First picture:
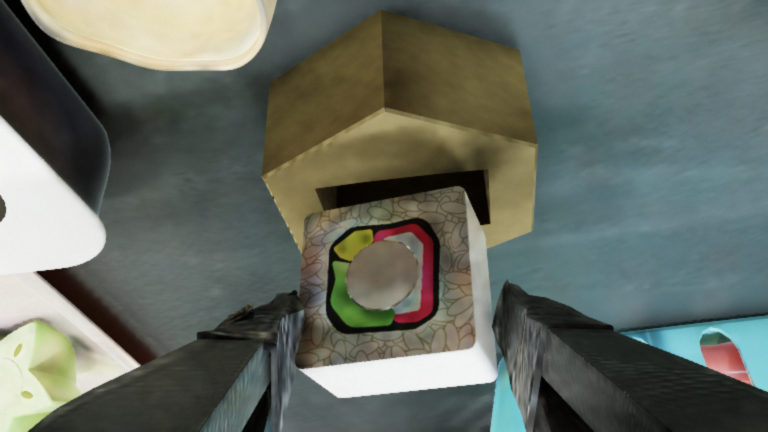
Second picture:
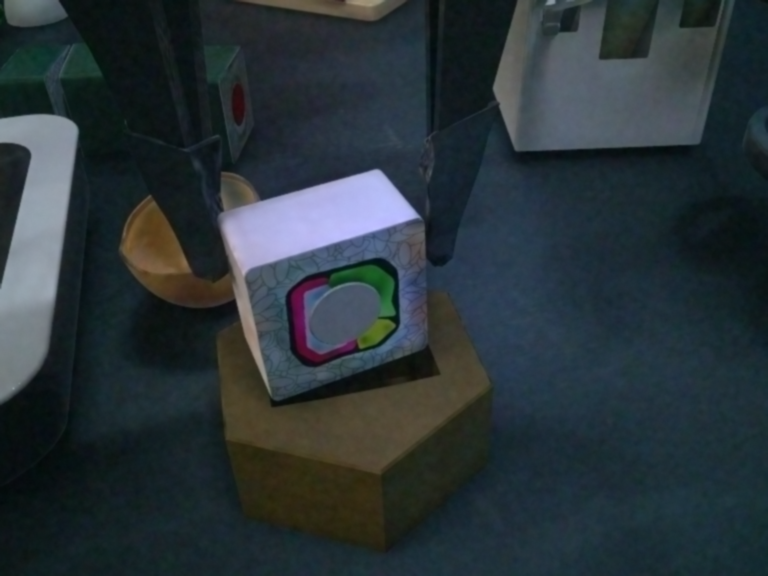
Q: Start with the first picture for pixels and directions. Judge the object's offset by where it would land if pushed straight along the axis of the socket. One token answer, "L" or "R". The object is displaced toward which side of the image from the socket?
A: L
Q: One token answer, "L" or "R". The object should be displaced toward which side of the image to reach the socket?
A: R
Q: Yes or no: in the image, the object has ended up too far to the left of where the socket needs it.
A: Yes
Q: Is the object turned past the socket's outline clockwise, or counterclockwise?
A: counterclockwise
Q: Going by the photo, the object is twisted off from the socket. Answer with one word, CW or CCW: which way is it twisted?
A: CCW
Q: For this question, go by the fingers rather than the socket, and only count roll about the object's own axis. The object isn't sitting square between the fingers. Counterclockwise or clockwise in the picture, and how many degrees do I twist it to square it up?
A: Clockwise, 21.1°
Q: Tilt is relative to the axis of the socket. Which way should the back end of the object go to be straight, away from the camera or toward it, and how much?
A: Toward the camera, 1.8 degrees.
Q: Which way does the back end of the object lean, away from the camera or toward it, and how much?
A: Away from the camera, 1.8 degrees.
